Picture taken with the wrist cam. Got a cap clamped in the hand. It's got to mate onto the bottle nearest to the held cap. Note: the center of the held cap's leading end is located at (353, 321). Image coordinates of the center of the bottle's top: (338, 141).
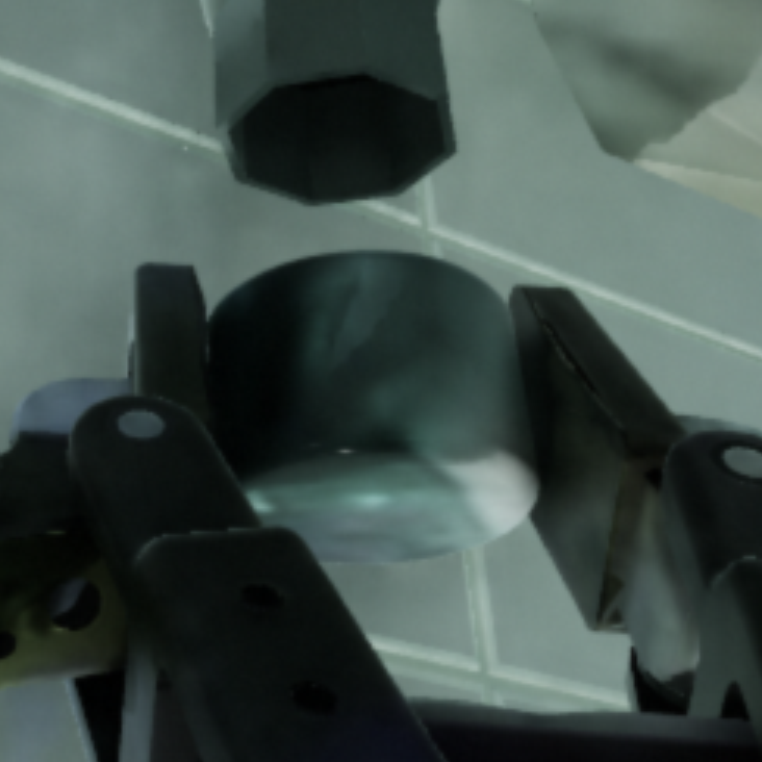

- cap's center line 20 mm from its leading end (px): (369, 484)
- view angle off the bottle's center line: 55°
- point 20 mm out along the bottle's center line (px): (350, 277)
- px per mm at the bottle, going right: 7.9
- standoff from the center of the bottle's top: 25 mm
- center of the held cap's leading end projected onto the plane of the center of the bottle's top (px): (338, 152)
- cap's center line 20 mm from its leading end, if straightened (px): (367, 484)

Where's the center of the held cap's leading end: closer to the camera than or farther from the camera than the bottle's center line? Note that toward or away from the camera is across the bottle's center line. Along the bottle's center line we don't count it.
farther

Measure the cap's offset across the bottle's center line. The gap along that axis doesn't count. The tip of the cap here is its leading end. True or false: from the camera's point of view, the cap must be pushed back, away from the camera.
False
